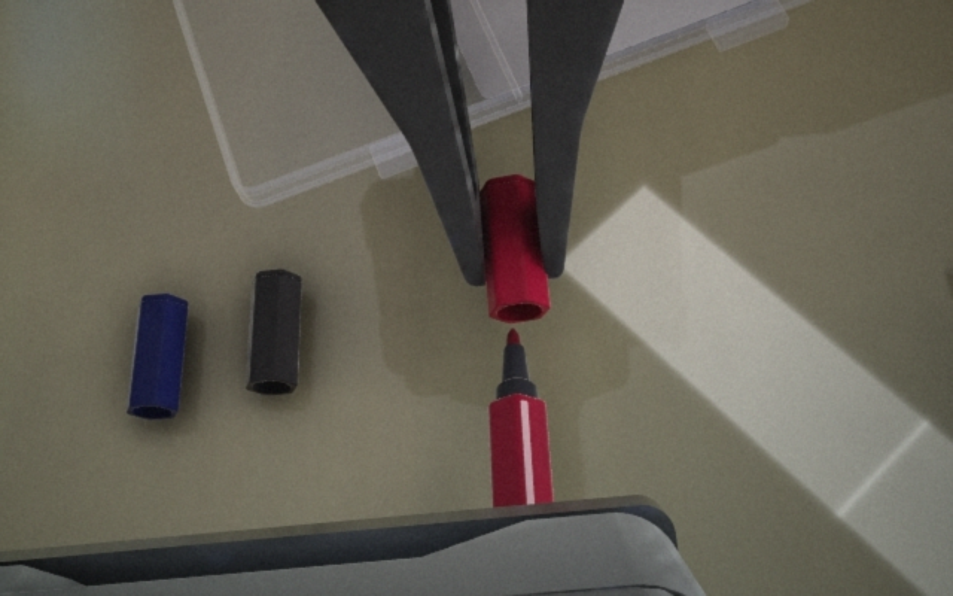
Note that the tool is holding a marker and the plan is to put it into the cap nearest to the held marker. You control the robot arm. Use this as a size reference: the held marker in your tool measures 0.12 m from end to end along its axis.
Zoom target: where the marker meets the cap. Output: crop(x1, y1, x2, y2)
crop(350, 240, 610, 500)
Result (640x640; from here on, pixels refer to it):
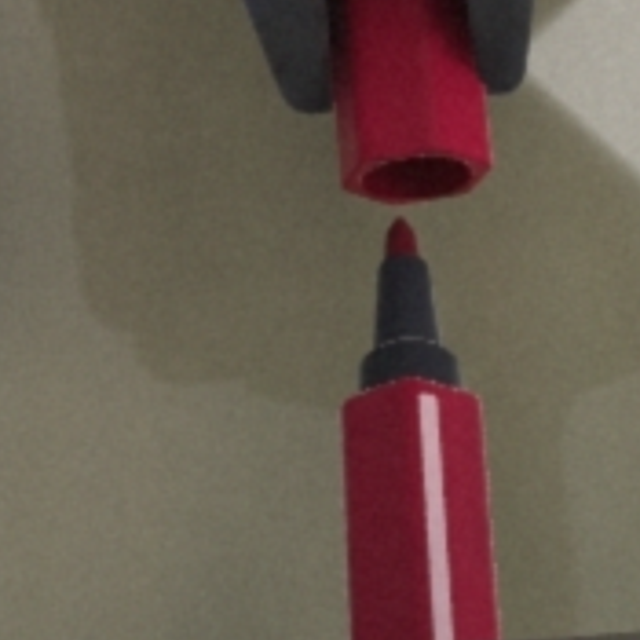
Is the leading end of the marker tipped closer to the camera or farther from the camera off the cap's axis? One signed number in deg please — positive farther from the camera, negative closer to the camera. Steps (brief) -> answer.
If it were straight, the marker would be seen about 69° from end-on
It's seen about 53° from end-on
Its rear end leans 69 - 53 = 16° closer to the camera, so its leading end points farther from the camera
=> 16
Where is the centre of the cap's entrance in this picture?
(416, 178)
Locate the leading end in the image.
(399, 217)
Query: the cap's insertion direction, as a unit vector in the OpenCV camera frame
[-0.07, -0.92, 0.38]
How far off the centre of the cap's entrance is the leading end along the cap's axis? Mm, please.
3.0 mm
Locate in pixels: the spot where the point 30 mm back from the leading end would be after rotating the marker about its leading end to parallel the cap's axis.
(434, 615)
